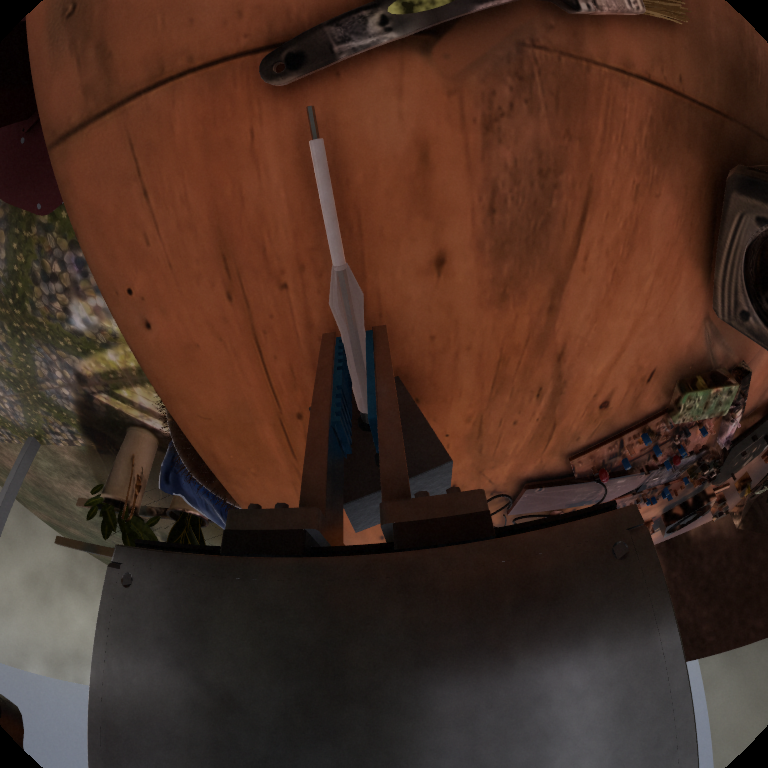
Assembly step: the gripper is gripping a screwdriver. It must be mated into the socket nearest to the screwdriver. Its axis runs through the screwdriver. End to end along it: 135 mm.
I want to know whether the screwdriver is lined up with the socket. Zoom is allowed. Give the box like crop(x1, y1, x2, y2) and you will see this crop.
crop(340, 360, 440, 460)
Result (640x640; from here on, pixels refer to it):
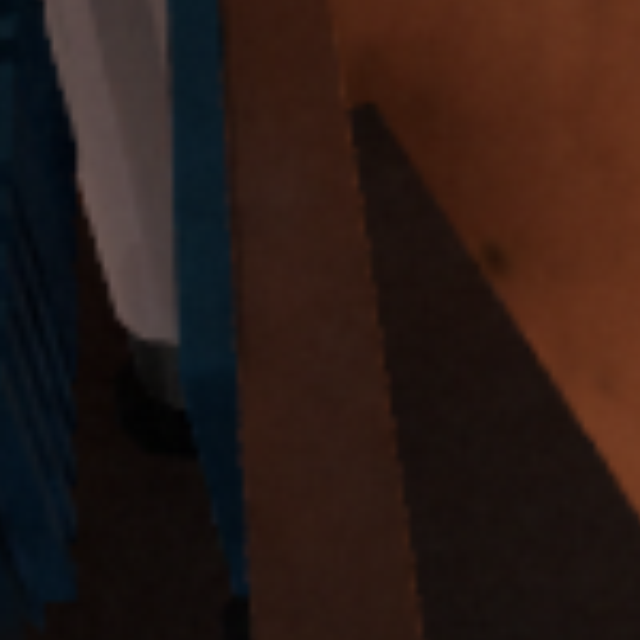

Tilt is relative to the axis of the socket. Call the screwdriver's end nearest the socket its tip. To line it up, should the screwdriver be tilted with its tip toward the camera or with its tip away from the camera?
Tilt it 6° with its tip away from the camera.

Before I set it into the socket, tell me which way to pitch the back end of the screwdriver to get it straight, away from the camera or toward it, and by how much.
Toward the camera by 6°
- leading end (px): [197, 370]
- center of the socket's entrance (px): [194, 391]
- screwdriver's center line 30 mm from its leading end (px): [130, 49]
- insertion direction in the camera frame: [0.11, 0.71, 0.70]
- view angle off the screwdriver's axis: 47°
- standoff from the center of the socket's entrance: 2.8 mm
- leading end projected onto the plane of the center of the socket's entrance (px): [202, 394]
